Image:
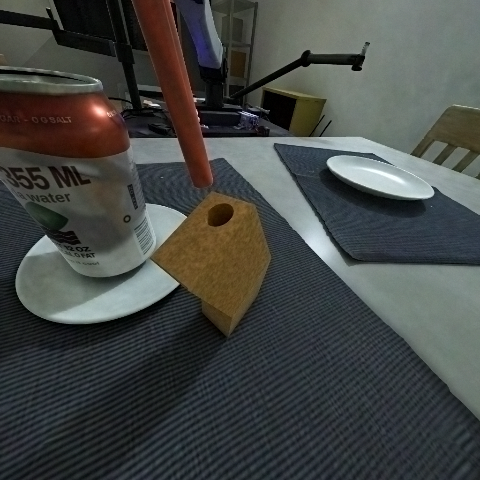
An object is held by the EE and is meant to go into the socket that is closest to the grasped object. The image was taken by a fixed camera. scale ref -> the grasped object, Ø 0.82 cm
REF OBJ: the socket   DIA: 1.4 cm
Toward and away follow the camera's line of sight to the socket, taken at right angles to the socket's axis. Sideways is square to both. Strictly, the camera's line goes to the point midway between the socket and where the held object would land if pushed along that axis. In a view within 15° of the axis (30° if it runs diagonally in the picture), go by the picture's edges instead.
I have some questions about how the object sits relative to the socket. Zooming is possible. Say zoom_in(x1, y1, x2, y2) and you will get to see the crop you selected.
zoom_in(120, 90, 260, 230)
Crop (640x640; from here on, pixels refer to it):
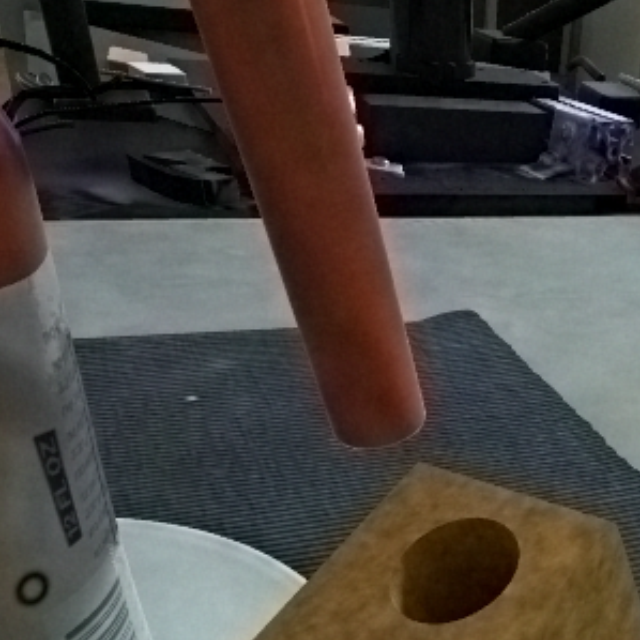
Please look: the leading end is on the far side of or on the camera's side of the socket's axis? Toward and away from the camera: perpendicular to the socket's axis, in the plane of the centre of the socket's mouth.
far side
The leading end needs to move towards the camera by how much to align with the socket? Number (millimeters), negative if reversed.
+3
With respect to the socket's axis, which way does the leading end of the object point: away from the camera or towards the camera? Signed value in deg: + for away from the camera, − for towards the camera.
-6
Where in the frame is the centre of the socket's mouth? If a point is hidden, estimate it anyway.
[453, 568]
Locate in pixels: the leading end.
[381, 427]
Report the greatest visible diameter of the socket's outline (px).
139 px
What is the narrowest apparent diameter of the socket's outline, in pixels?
94 px
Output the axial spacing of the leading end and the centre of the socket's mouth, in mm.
16 mm
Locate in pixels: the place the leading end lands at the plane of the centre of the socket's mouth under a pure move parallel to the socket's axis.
[449, 548]
